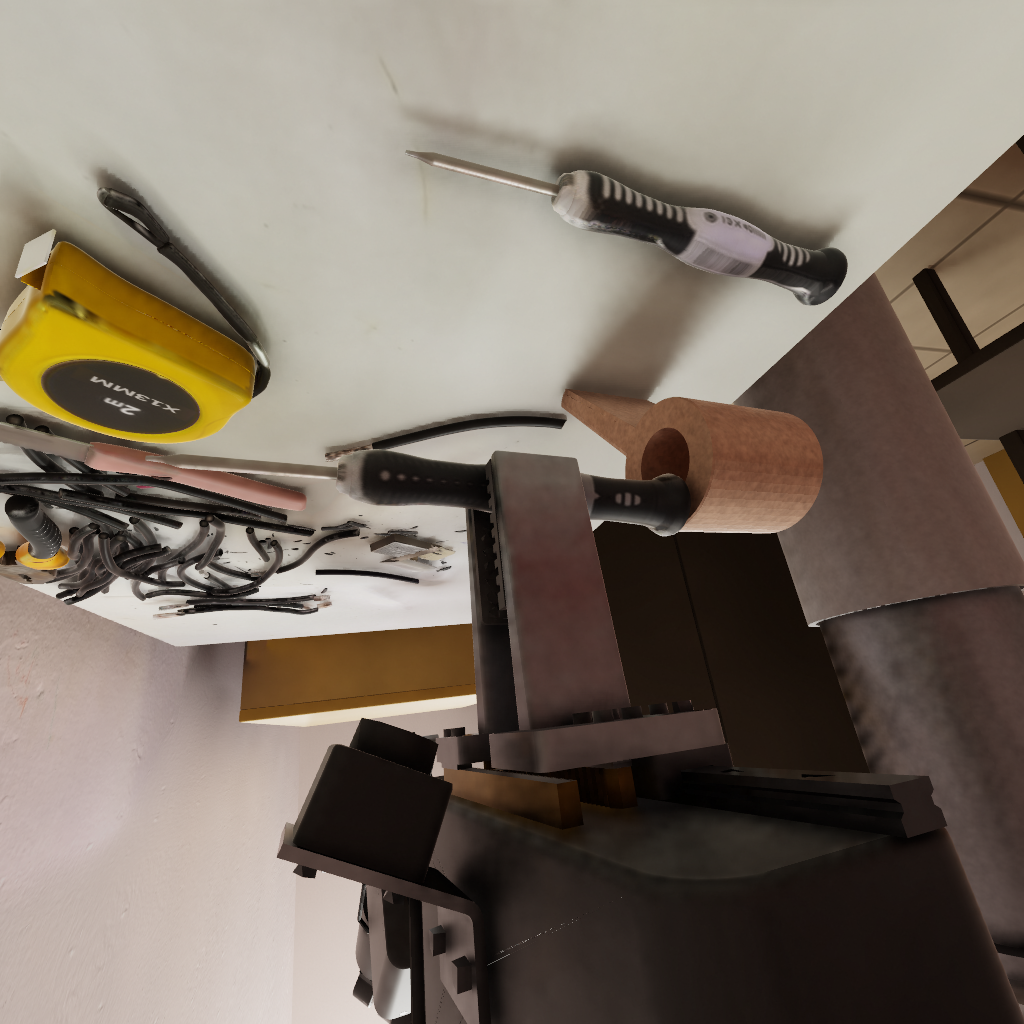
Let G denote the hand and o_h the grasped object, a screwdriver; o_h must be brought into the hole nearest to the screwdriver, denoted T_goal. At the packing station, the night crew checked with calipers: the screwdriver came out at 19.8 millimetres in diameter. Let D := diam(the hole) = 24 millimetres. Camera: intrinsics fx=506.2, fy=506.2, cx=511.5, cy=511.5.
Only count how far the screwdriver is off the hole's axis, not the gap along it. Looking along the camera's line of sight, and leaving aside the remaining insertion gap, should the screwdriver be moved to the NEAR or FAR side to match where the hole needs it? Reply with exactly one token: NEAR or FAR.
FAR
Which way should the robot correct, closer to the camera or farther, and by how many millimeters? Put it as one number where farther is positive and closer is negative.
+7.1 mm
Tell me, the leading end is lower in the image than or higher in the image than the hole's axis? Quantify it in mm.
lower, 13.0 mm
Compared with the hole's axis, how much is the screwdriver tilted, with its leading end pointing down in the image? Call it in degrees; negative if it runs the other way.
+2
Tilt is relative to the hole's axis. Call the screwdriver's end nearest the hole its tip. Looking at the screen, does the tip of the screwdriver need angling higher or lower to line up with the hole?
Higher
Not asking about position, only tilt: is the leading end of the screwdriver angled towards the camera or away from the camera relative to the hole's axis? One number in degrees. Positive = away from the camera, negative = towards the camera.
-1
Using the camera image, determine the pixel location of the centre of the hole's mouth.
(663, 464)
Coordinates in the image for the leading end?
(672, 505)
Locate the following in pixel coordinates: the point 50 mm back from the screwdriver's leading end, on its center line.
(528, 491)
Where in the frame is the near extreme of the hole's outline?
(689, 464)
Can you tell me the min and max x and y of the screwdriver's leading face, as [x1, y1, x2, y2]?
[653, 475, 694, 535]
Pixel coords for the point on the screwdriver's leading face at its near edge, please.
(693, 508)
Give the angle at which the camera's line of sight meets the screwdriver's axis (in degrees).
51°
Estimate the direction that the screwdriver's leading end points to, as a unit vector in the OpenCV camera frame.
[0.93, 0.07, 0.37]
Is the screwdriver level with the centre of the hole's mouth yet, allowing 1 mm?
yes
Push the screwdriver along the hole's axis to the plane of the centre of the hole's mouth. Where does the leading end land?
(674, 505)
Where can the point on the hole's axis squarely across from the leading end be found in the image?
(661, 464)
